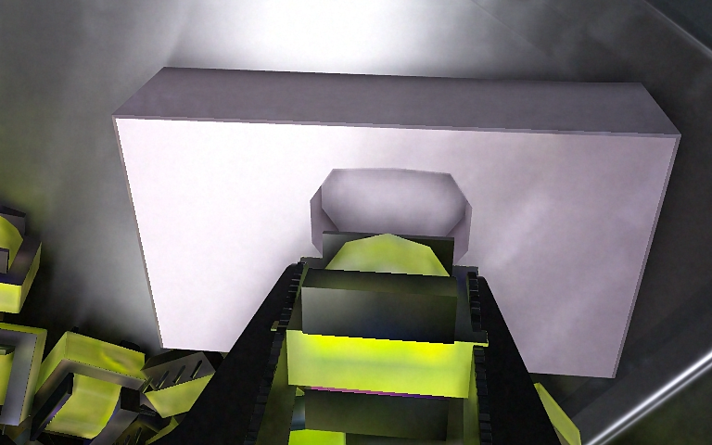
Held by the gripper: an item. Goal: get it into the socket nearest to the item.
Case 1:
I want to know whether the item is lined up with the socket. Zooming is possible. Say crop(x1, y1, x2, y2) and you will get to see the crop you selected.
crop(220, 40, 600, 420)
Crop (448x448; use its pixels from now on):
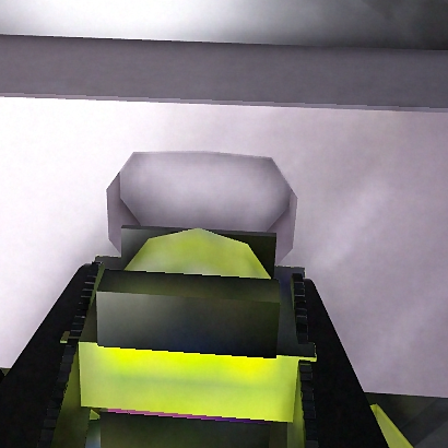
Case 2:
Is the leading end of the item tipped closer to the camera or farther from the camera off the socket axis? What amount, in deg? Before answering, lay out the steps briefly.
Leading end at (198,289)
10 mm back along its center line: (191,334)
If it were straight, that would be at (192,345)
The difference has a component of 10.1 px closer to the camera
At about 7.18 px/mm, that's 10.1 / 7.18 = 1.4 mm
Its back end leans asin(1.4 / 10) = 8° that way, so its leading end points farther from the camera
=> 8° farther
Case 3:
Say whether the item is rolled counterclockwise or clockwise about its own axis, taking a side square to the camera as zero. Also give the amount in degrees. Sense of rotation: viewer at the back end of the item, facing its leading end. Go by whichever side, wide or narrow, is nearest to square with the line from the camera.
5° counterclockwise
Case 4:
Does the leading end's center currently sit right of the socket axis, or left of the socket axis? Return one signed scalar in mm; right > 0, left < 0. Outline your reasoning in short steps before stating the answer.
Leading end at (198,289), socket at (200,219)
Gap along the axis ≈ 15.3 mm
Pushed straight in, it lands at (205,221)
Its miss has a component of 4.9 px right
Scale that way ≈ 7.42 px/mm
Offset = 4.9 / 7.42 = 0.7 mm
=> 0.7
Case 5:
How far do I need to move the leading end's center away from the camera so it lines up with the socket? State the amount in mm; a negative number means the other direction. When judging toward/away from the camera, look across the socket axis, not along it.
-0.3
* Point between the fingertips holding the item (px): (196,274)
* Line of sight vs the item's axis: 29°
